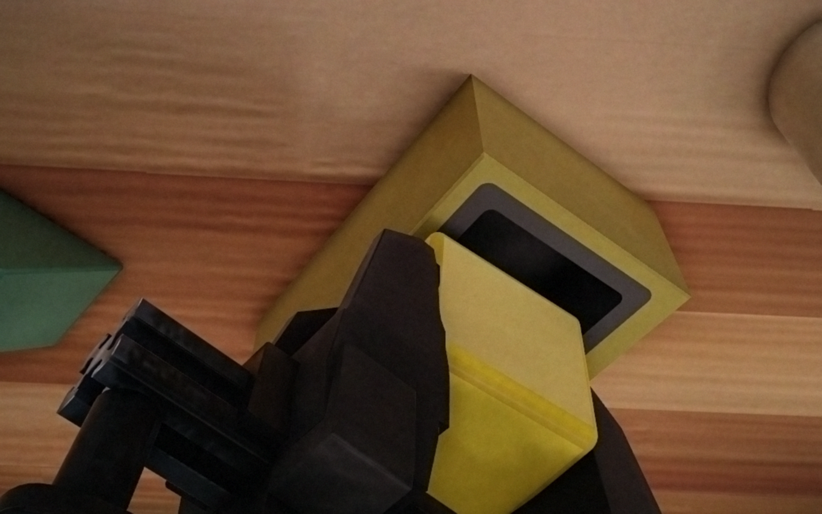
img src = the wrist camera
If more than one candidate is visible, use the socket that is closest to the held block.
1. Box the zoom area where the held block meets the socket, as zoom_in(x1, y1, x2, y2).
zoom_in(200, 4, 710, 514)
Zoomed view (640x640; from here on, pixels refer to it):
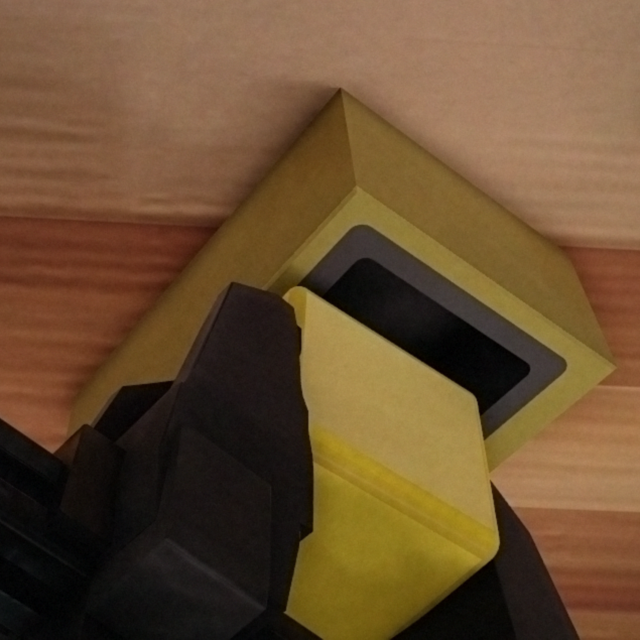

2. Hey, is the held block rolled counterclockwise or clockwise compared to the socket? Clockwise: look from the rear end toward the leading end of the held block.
Counterclockwise

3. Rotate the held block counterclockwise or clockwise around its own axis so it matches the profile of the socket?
Clockwise

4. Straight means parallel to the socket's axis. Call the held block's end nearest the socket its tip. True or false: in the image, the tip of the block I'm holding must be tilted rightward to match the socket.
False

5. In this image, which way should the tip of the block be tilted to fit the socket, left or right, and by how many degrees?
Left, 4 degrees

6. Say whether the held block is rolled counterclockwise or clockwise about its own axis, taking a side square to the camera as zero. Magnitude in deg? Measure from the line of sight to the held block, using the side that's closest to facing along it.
Clockwise, 35 deg

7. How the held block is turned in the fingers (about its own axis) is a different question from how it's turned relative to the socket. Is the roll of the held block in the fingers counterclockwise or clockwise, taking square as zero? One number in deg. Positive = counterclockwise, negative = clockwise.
8

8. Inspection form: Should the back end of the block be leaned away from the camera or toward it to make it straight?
The back end should be leaned 3° away from the camera.

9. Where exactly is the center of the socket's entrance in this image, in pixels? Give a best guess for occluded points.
[378, 383]

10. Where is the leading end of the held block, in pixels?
[325, 404]

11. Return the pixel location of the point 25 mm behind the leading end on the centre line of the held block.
[320, 538]

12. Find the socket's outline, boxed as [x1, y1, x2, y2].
[224, 253, 535, 493]

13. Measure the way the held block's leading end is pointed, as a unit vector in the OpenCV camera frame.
[0.07, -0.55, 0.83]

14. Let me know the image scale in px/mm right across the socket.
7.3

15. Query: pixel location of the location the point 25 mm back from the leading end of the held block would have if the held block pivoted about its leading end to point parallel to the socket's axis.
[337, 544]

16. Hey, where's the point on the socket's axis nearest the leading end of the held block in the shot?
[381, 403]

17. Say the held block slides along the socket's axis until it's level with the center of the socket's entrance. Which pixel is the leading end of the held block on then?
[323, 384]
